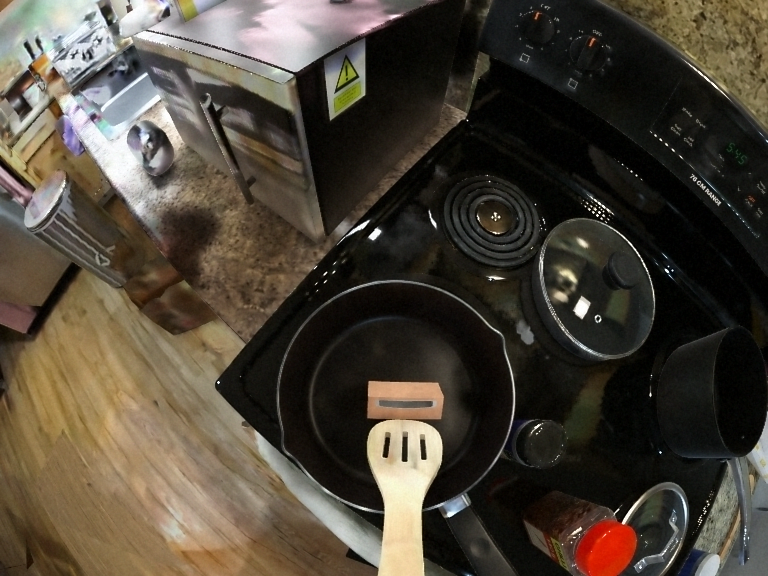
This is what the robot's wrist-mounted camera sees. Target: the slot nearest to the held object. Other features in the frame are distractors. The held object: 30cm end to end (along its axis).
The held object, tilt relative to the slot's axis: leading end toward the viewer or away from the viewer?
Away
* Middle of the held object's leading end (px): x=405, y=422
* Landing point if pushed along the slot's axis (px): x=405, y=421
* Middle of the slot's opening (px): x=406, y=404
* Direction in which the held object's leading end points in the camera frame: [0.07, -0.06, 1.00]
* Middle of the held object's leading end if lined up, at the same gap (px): x=406, y=405

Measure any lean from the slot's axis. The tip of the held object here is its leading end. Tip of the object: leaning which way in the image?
Right

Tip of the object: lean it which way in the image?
Left
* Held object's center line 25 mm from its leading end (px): x=405, y=435
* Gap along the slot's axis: 1.0 mm

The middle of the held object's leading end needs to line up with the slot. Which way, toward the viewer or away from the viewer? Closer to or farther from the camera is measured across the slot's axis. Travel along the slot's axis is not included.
Toward

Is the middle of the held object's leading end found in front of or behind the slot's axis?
Behind
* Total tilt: 7°
